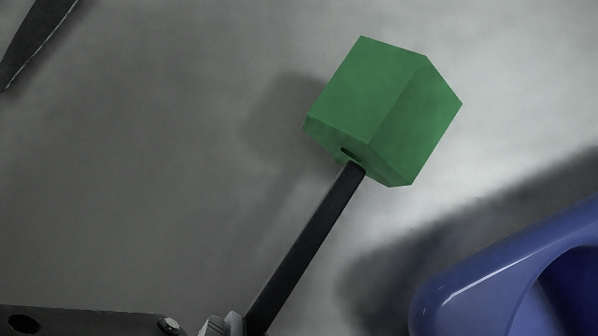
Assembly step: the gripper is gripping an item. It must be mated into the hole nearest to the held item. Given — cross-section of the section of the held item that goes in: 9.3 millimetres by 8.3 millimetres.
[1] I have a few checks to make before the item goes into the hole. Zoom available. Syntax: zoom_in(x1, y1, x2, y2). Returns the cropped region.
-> zoom_in(300, 130, 420, 250)
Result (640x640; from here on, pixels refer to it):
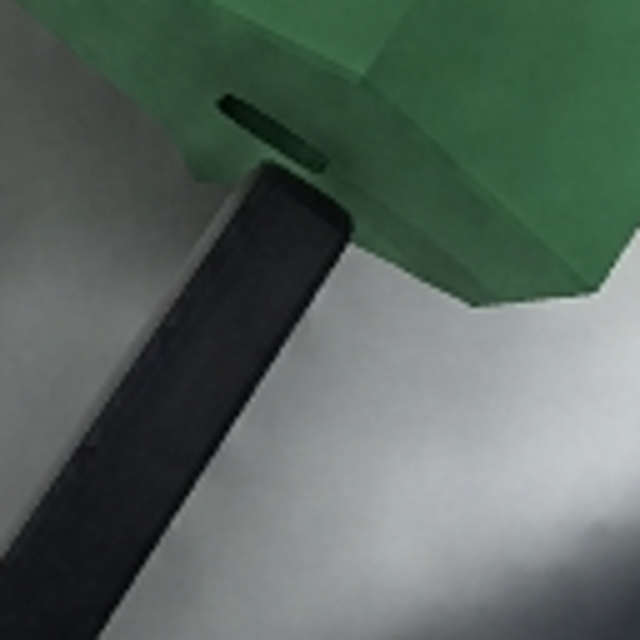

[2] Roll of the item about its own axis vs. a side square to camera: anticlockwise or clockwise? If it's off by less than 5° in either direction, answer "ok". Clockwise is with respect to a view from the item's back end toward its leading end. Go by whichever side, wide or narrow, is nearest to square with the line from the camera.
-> Clockwise

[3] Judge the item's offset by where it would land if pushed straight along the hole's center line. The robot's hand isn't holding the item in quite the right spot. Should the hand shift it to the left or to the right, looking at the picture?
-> It should shift it to the left.

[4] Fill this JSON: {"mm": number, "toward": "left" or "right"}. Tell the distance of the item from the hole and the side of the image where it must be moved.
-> {"mm": 4.6, "toward": "left"}
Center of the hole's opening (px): (273, 134)
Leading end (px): (311, 185)
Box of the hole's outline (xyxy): [215, 94, 335, 173]
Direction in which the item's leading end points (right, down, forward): [0.55, -0.83, 0.06]
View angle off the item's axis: 80.9°
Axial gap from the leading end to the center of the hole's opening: 2.2 mm
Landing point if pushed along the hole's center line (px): (326, 162)
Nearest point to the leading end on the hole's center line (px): (258, 157)
